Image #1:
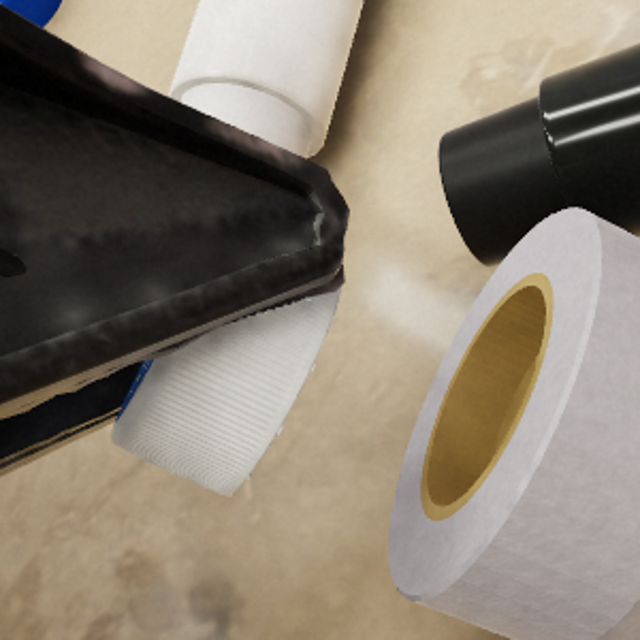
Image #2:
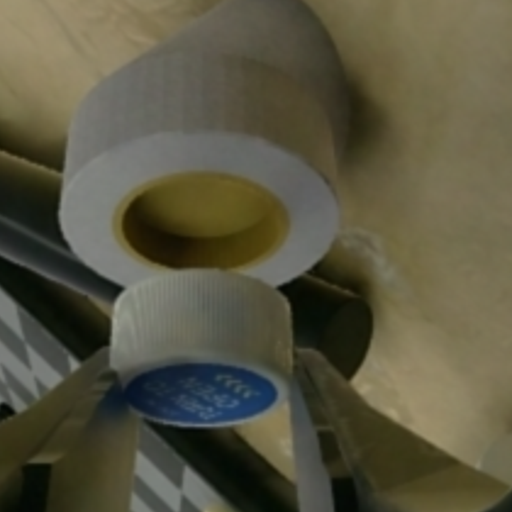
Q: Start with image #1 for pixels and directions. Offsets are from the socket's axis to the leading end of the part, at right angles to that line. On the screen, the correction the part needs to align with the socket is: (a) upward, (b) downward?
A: (a) upward

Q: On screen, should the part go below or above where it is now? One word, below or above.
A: above

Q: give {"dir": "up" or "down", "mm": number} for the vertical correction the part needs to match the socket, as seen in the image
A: {"dir": "up", "mm": 8.6}

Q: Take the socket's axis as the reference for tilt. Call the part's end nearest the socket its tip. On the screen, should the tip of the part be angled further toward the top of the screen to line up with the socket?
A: Yes

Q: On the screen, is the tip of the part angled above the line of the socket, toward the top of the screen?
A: No

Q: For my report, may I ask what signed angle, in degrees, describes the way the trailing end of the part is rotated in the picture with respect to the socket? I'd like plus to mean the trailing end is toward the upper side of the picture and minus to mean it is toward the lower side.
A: +2°

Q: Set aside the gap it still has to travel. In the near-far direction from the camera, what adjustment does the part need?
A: Move it farther from the camera.
